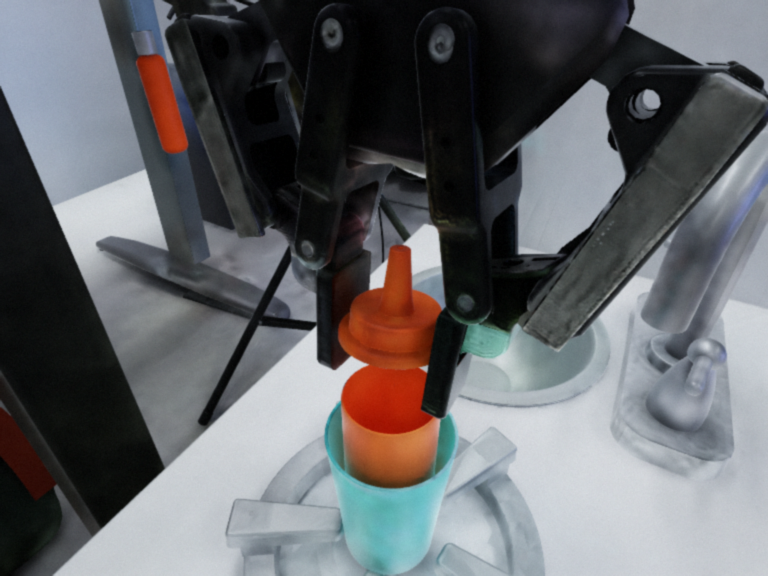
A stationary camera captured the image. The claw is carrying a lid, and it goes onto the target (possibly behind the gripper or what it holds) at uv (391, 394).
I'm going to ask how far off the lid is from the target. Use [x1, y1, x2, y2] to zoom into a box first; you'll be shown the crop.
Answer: [180, 140, 530, 490]
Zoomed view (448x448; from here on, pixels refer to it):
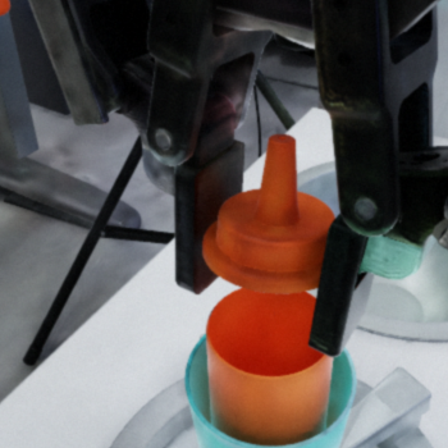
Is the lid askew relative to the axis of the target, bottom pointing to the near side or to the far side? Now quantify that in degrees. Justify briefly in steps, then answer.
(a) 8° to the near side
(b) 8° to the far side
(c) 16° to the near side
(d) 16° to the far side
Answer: If it were straight, the lid would be seen about 50° from end-on
It's seen about 58° from end-on
Its top leans 58 - 50 = 8° to the far side, so its bottom points to the near side
Answer: a
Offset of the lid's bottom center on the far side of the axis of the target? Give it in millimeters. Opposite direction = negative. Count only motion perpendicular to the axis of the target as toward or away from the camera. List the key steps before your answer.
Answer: Bottom at (274, 251), target at (270, 325)
Gap along the axis ≈ 26.0 mm
Pushed straight on, it lands at (271, 324)
Its miss has a component of 0.9 px to the far side
Scale that way ≈ 2.76 px/mm
Offset = 0.9 / 2.76 = 0.3 mm
Answer: 0.3
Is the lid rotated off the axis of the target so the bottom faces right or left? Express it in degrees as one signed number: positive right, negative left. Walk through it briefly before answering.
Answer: Bottom at (274, 251)
30 mm back along its center line: (282, 138)
If it were straight, that would be at (278, 146)
The difference has a component of 3.2 px right
At about 4.5 px/mm, that's 3.2 / 4.5 = 0.7 mm
Its top leans asin(0.7 / 30) = 1° that way, so its bottom points left
Answer: -1
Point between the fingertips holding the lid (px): (270, 303)
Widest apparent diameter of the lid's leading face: 145 px
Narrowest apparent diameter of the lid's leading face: 77 px
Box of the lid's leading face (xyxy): [202, 216, 346, 294]
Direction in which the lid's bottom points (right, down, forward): [-0.05, 0.90, 0.44]
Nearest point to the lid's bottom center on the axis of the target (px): (273, 252)
